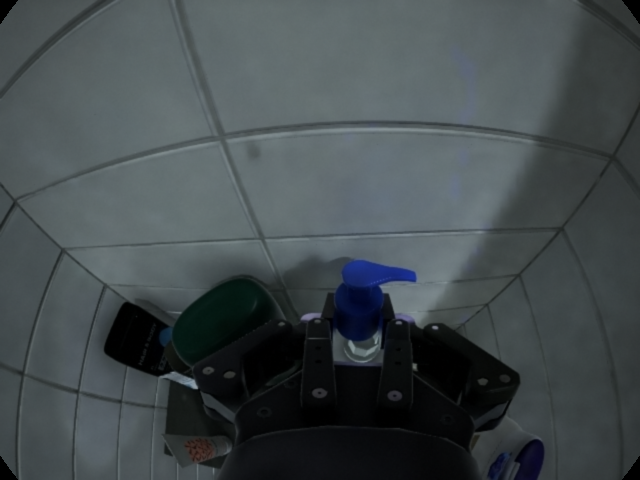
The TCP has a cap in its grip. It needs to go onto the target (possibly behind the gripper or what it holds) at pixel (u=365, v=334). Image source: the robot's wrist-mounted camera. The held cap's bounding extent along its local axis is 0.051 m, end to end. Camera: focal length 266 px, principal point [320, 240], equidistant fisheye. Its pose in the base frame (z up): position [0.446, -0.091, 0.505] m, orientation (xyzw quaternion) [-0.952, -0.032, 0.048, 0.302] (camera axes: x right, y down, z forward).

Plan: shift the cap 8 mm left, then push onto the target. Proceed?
Not yet. That move goes the wrong way. Tilt the cap's tail end 5 deg right and 13 deg closer to the camera, pivoting on its lower end. Shift the cap 8 mm right. Then slide it straight on.
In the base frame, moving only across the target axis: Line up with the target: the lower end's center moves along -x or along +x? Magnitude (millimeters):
7 mm +x
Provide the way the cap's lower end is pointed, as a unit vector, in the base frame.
[0.03, -0.23, -0.97]
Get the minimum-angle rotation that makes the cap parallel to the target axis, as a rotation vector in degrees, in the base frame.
[13, 2, 0]
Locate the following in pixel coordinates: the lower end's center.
[357, 322]
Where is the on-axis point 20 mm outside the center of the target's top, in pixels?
[367, 327]
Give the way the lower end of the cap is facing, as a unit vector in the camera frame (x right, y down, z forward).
[0.08, 0.75, 0.66]
